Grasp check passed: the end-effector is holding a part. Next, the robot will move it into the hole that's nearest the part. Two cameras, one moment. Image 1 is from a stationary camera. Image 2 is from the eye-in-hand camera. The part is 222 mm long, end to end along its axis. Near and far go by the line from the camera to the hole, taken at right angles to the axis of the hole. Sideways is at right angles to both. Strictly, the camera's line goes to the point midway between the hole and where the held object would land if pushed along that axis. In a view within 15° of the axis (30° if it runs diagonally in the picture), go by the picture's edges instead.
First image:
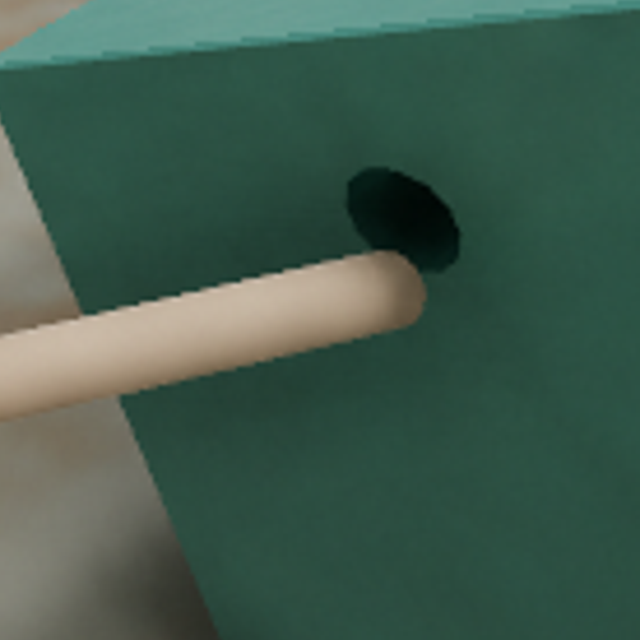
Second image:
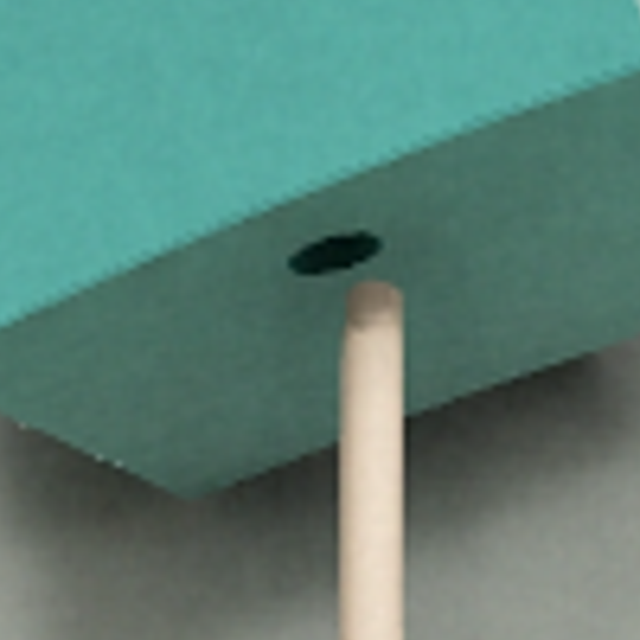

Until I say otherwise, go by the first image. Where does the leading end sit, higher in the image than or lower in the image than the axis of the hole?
Lower
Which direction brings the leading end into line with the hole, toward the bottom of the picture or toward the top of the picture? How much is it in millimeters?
2.8 mm up
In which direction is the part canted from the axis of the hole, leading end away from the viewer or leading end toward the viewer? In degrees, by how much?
0°
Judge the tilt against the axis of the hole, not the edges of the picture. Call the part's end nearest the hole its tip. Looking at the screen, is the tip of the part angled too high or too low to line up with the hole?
Too low
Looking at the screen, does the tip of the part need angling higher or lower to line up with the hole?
Higher
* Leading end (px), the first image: (402, 285)
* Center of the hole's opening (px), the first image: (401, 219)
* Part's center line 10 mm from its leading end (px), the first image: (248, 323)
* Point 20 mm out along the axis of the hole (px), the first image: (156, 392)
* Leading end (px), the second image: (372, 292)
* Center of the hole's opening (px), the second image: (335, 254)
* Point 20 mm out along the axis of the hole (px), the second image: (403, 492)
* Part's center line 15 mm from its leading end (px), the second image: (375, 459)
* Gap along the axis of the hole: 2.9 mm
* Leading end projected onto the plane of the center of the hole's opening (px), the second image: (362, 258)
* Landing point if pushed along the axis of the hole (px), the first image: (436, 261)
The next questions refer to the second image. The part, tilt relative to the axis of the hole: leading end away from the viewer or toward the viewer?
Away
